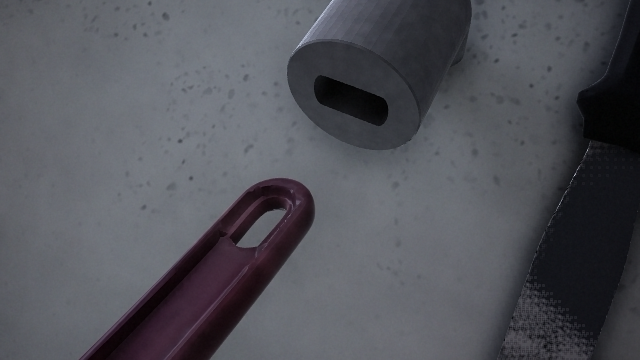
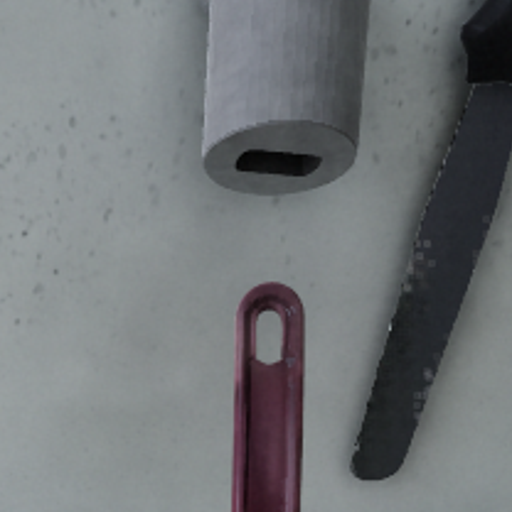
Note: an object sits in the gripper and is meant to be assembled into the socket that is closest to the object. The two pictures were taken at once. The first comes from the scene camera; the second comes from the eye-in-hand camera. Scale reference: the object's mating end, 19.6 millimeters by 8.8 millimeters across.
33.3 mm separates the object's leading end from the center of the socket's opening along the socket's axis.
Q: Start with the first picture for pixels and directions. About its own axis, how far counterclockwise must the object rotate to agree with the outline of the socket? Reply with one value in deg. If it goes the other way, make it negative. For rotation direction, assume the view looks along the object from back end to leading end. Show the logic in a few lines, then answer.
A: Across its leading end, its midline runs from (279, 184) to (313, 193)
Matched to the socket, that would run from (279, 180) to (312, 196)
So it's rolled about 13° counterclockwise
So: -13
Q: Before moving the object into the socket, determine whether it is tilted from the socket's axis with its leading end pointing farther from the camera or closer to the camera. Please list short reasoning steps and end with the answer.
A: If it were straight, the object would be seen about 64° from end-on
It's seen about 49° from end-on
Its back end leans 64 - 49 = 15° closer to the camera, so its leading end points farther from the camera
So: Farther
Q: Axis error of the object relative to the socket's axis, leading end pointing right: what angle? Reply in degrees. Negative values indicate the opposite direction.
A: 7
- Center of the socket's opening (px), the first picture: (350, 100)
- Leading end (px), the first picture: (296, 188)
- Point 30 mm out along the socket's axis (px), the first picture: (301, 179)
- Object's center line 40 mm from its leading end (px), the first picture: (198, 302)
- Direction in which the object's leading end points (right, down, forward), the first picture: [0.46, -0.56, 0.69]
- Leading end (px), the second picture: (269, 286)
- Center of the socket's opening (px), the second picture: (277, 163)
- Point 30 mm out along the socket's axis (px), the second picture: (270, 274)
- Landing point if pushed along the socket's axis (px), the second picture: (278, 163)
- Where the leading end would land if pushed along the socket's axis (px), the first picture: (350, 100)
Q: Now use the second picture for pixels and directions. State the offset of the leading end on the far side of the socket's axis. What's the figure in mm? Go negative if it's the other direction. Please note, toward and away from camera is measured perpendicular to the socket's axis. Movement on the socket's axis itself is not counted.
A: -0.1
